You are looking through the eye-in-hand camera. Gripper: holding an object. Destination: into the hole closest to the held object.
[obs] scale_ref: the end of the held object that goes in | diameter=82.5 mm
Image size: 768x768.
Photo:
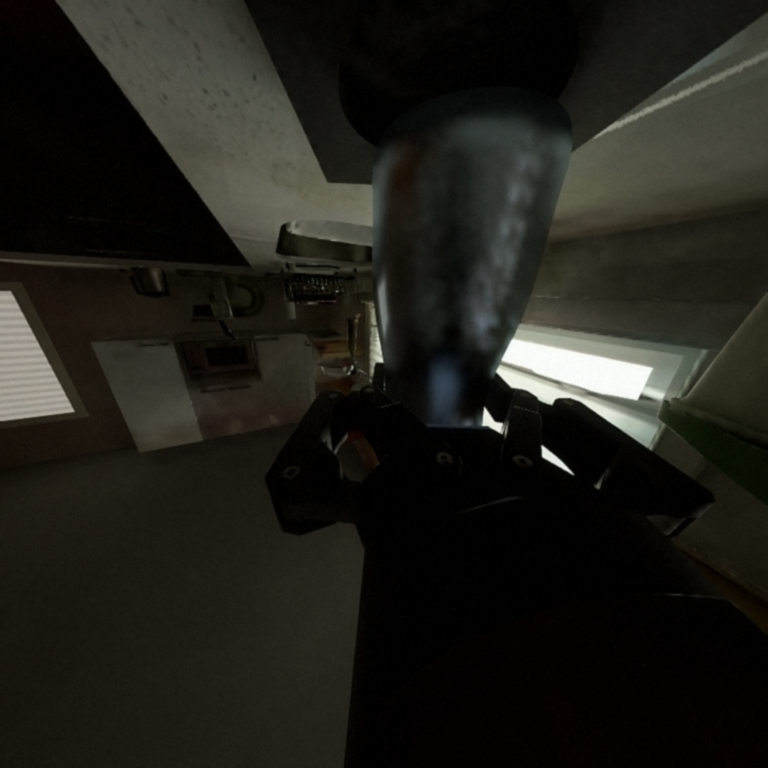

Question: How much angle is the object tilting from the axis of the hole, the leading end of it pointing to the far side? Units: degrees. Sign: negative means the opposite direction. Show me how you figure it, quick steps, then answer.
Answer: If it were straight, the object would be seen about 66° from end-on
It's seen about 71° from end-on
Its rear end leans 71 - 66 = 5° to the far side, so its leading end points to the near side
So: -5

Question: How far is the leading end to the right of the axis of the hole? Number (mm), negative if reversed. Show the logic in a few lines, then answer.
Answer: Leading end at (466, 141), hole at (445, 104)
Gap along the axis ≈ 7.2 mm
Pushed straight in, it lands at (468, 119)
Its miss has a component of 25.5 px right
Scale that way ≈ 2.54 px/mm
Offset = 25.5 / 2.54 = 10.0 mm
So: +10.0

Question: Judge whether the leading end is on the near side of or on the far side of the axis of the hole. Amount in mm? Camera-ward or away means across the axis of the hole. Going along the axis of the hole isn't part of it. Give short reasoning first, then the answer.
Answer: Leading end at (466, 141), hole at (445, 104)
Gap along the axis ≈ 7.2 mm
Pushed straight in, it lands at (468, 119)
Its miss has a component of 18.4 px to the far side
Scale that way ≈ 1.76 px/mm
Offset = 18.4 / 1.76 = 10.5 mm
So: Far side, 10.5 mm

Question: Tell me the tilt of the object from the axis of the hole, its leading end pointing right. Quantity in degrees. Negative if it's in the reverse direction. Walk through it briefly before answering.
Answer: Leading end at (466, 141)
50 mm back along its center line: (449, 268)
If it were straight, that would be at (450, 268)
The difference has a component of 1.1 px left
At about 1.95 px/mm, that's 1.1 / 1.95 = 0.6 mm
Its rear end leans asin(0.6 / 50) = 1° that way, so its leading end points right
So: +1
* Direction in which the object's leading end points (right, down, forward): [0.02, -0.89, -0.46]
